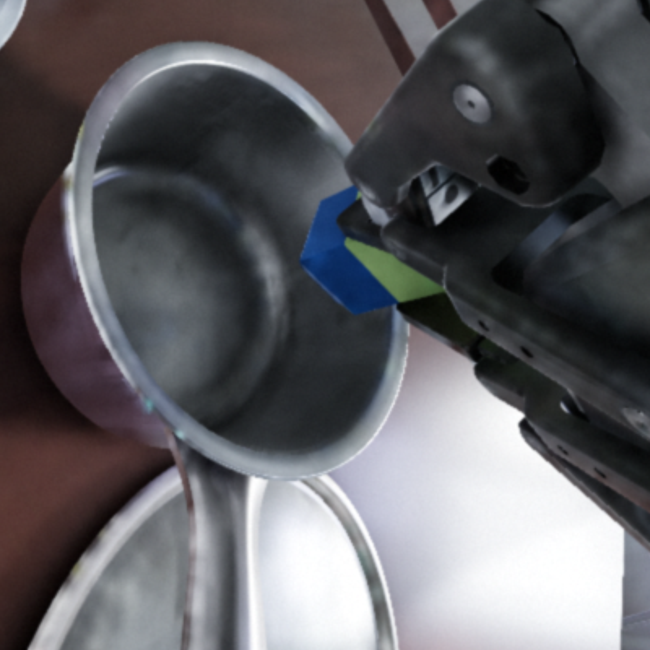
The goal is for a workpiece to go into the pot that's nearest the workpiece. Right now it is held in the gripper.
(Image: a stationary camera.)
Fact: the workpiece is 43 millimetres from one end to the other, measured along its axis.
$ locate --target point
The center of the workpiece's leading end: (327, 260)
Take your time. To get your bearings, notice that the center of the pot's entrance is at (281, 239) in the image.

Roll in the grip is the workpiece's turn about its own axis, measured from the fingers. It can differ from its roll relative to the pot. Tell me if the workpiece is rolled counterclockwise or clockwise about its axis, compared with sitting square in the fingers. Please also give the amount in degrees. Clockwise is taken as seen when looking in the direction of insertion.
counterclockwise, 9°
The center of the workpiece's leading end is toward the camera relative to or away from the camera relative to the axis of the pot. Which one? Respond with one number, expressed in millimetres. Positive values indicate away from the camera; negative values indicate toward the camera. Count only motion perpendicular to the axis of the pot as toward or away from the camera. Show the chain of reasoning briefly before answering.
Leading end at (327, 260), pot at (281, 239)
Gap along the axis ≈ 2.3 mm
Pushed straight in, it lands at (323, 262)
Its miss has a component of 29.8 px away from the camera
Scale that way ≈ 1.68 px/mm
Offset = 29.8 / 1.68 = 17.7 mm
Final answer: +17.7
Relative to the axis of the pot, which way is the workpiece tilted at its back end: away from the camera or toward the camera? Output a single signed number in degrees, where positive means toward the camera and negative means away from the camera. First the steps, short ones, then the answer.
If it were straight, the workpiece would be seen about 54° from end-on
It's seen about 55° from end-on
Its back end leans 55 - 54 = 1° away from the camera, so its leading end points toward the camera
Final answer: -1
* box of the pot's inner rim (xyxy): [92, 62, 395, 454]
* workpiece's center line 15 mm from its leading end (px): (359, 248)
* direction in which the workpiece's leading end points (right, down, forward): [-0.69, 0.32, 0.65]
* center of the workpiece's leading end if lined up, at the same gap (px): (285, 237)
